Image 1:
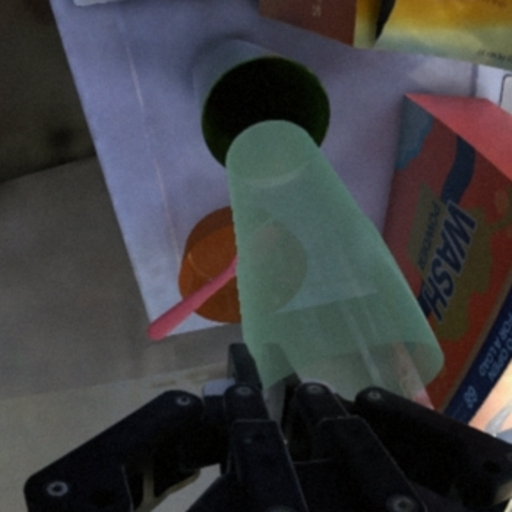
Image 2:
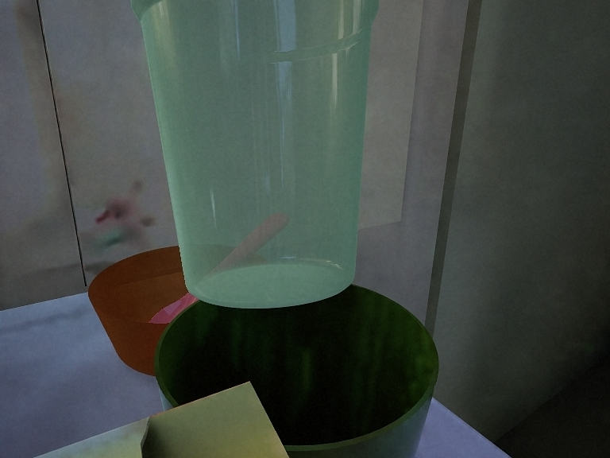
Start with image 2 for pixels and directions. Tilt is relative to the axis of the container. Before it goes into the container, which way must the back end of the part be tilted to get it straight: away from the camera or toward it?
The back end must be tilted 10° toward the camera.

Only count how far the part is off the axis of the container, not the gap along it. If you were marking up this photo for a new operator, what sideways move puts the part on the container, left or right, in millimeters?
Right, 7.9 mm

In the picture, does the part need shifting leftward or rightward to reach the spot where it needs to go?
It needs shifting rightward.

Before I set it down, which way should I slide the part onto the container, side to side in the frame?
Right

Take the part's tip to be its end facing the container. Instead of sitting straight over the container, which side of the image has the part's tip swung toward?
Right

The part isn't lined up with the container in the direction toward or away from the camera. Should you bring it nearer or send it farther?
Nearer

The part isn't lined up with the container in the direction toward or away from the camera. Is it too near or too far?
Too far

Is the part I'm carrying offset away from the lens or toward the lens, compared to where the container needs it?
It's offset away from the lens.
